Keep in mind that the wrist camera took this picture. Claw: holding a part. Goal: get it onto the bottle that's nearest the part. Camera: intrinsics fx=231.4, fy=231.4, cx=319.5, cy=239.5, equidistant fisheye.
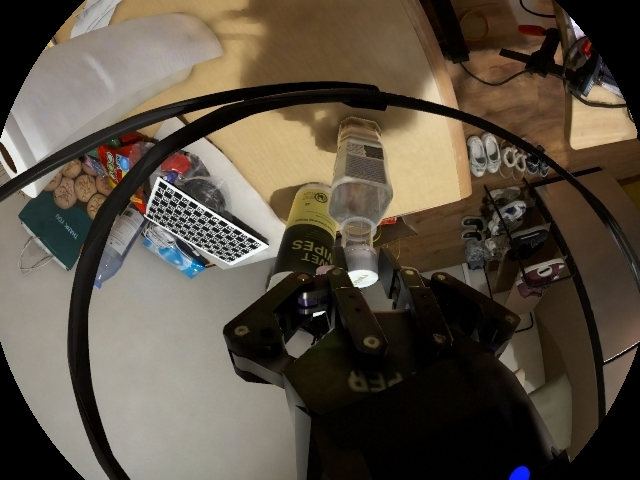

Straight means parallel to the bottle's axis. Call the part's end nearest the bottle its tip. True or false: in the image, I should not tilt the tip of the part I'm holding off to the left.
True
